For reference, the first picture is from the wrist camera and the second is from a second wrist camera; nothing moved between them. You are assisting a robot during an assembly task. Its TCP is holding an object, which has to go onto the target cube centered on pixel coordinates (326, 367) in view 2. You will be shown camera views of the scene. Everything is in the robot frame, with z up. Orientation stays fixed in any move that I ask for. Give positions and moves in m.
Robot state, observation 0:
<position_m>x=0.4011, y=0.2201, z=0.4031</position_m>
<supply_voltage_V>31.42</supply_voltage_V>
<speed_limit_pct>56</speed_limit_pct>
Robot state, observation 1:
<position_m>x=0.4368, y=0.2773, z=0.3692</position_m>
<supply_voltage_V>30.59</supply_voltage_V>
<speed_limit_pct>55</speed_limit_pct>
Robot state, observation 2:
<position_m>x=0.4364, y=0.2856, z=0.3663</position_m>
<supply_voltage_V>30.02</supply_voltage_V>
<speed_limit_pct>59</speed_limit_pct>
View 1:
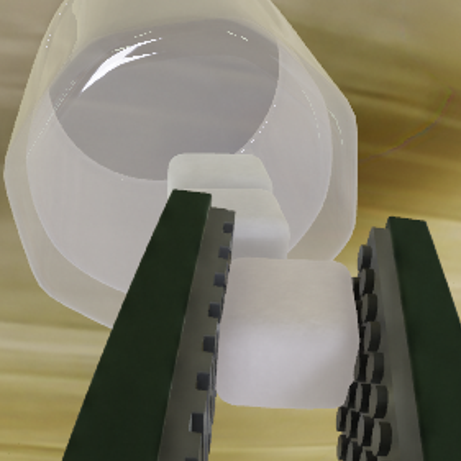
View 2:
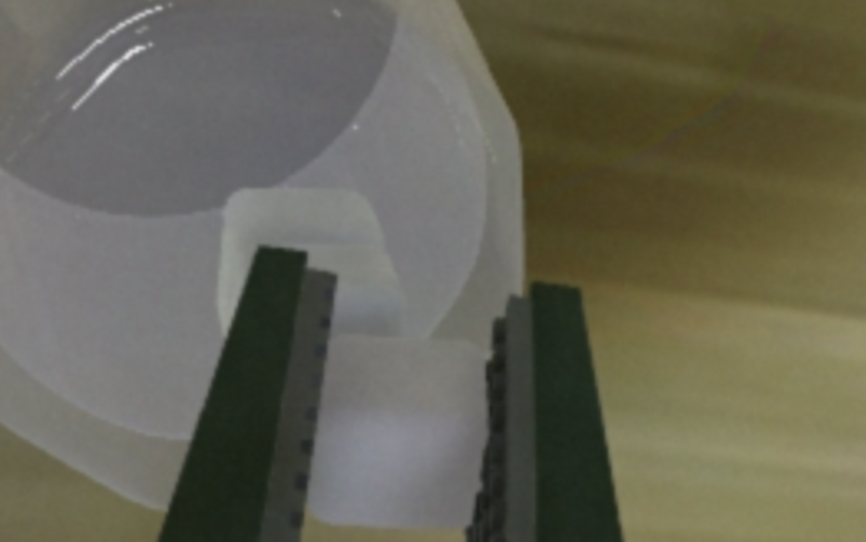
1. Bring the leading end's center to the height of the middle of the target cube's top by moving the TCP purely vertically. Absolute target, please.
x=0.4364, y=0.2856, z=0.3616
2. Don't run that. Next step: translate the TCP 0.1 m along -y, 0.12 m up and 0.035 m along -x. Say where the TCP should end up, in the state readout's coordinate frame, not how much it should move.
x=0.4014, y=0.1856, z=0.4863
